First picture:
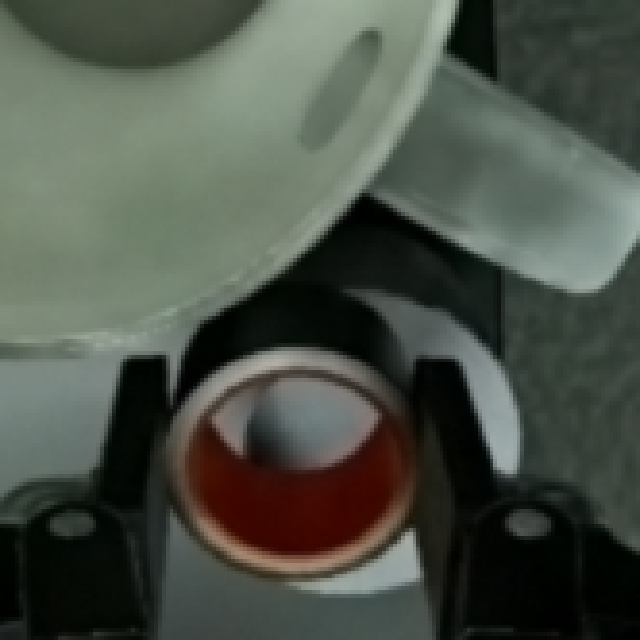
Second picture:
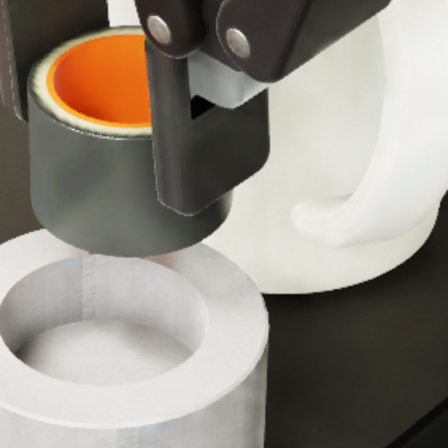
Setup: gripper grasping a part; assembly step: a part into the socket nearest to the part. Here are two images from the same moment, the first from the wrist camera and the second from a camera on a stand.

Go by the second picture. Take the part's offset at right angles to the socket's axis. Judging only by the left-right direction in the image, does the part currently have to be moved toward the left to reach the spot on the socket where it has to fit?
Yes

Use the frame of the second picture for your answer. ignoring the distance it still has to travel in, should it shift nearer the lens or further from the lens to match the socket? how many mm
nearer the lens, 18.9 mm
